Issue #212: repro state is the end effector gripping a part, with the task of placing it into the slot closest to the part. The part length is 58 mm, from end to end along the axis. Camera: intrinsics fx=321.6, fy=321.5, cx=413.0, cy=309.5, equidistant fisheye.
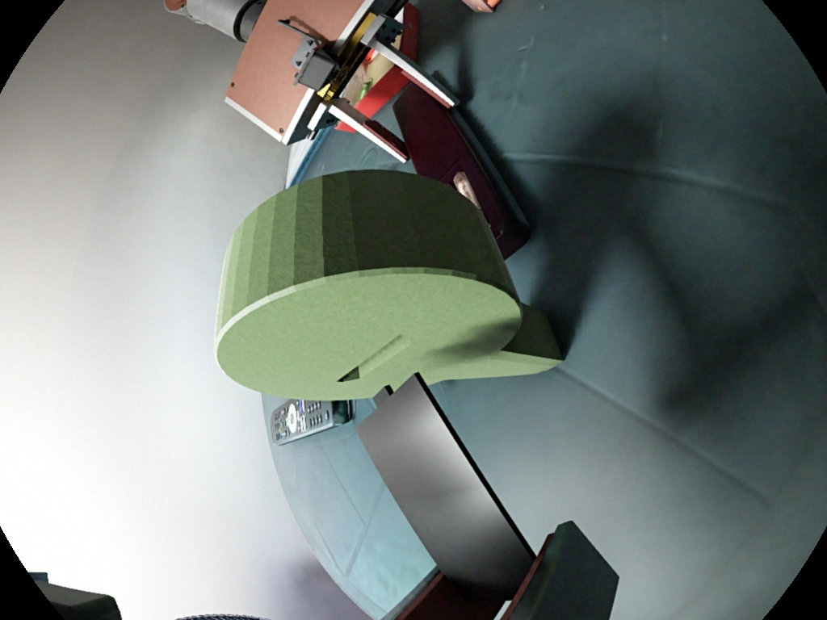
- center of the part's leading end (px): (380, 391)
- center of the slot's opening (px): (373, 362)
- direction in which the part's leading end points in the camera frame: [-0.50, -0.77, 0.39]
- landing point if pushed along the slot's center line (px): (375, 361)
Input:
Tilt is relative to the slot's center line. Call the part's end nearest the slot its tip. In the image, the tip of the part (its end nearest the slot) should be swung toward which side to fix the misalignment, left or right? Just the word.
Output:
right
